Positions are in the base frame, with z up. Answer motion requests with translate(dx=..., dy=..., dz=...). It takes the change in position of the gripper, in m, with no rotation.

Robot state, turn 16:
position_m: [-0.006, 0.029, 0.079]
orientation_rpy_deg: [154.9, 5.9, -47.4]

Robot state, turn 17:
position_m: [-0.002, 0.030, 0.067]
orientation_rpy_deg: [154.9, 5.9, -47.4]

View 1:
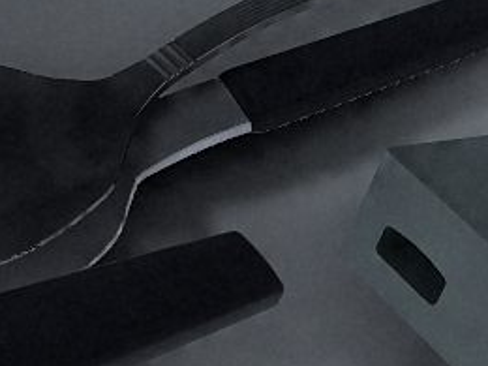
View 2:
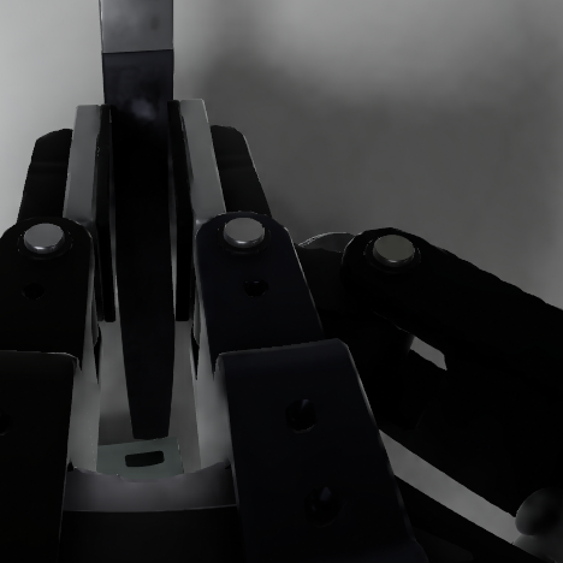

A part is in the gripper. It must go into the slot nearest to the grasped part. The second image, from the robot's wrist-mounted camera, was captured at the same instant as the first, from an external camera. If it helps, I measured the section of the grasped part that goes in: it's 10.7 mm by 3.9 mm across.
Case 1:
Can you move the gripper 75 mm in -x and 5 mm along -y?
translate(dx=-0.075, dy=-0.005, dz=0.000)

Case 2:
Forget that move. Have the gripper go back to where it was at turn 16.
translate(dx=-0.004, dy=-0.001, dz=0.012)
